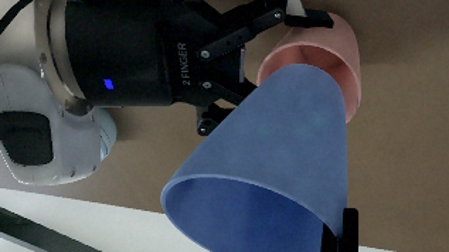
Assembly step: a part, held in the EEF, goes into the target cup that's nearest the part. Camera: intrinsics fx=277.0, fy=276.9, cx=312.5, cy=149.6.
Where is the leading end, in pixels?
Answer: (305,98)

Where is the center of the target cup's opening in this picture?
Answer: (307,93)

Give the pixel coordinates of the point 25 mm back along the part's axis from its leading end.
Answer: (296,120)

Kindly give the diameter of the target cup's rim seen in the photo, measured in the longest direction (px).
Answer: 100

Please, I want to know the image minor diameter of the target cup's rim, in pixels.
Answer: 84

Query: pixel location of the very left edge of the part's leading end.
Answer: (268,84)

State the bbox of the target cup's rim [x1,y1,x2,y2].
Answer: [260, 45, 357, 132]

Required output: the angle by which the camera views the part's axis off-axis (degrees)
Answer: 37.2

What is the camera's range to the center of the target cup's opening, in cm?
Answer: 21.3 cm

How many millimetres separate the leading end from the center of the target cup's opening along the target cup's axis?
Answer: 13.7 mm

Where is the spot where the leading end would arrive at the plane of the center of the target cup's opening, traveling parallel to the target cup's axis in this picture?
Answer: (308,88)

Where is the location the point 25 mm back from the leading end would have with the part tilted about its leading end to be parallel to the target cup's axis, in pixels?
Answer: (297,120)

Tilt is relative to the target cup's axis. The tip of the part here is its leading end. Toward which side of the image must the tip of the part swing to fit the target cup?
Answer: Left

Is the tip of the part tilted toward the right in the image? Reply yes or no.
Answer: yes

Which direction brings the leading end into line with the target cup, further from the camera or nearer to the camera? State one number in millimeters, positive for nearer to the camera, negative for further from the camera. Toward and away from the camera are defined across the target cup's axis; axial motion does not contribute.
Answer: -4.6

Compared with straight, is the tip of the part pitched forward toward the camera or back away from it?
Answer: The tip is pitched forward toward the camera.

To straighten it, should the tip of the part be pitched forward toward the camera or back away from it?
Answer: The tip should be pitched back away from the camera.
